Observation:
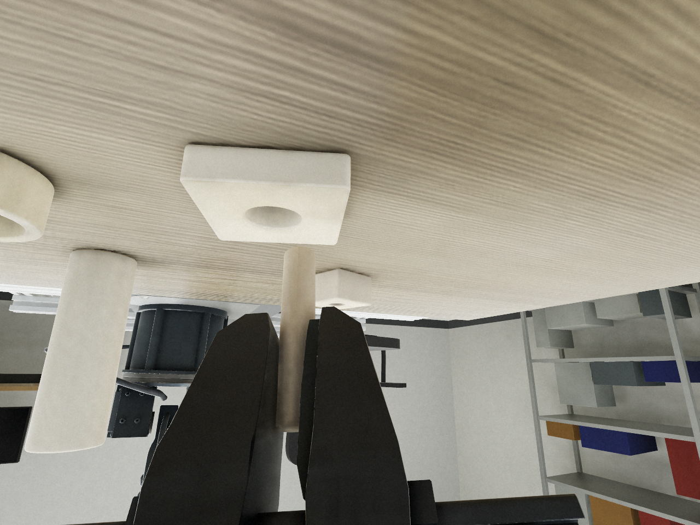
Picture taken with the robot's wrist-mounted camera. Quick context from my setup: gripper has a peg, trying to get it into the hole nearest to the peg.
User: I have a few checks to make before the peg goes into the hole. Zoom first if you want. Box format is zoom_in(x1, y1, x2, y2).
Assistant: zoom_in(170, 100, 440, 370)
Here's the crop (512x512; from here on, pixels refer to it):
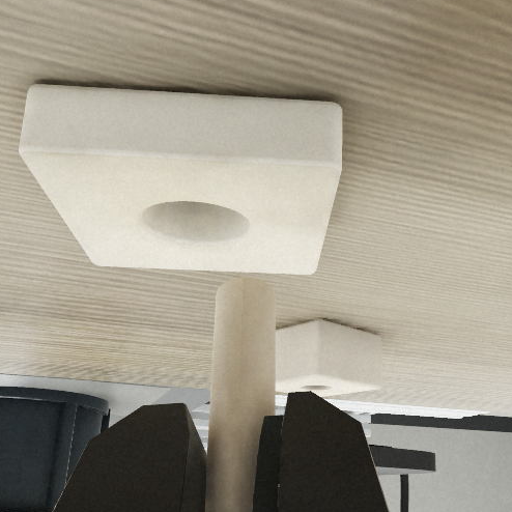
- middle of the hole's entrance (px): [196, 225]
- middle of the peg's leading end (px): [246, 291]
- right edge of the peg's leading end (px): [275, 293]
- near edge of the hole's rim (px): [196, 203]
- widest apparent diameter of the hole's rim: 110 px
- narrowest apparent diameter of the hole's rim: 42 px
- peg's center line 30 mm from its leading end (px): [240, 484]
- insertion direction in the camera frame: [0.01, -0.96, 0.28]
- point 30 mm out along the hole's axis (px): [183, 408]
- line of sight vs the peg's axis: 56 degrees

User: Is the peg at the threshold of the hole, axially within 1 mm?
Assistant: no
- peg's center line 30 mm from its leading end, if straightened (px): [235, 495]
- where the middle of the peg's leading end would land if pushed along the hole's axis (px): [250, 214]
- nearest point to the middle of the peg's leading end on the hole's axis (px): [191, 300]

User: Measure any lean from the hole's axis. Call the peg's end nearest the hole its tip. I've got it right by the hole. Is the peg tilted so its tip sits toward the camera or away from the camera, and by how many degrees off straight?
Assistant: Tip away from the camera, 17°

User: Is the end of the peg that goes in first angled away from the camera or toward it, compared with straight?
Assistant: away

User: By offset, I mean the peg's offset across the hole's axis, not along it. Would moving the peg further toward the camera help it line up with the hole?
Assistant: No

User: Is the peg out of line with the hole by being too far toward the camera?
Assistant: Yes

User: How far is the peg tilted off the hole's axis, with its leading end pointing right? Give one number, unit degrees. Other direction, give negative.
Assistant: 0

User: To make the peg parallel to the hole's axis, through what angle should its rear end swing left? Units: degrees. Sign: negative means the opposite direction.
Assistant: 0
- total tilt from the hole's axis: 17 degrees
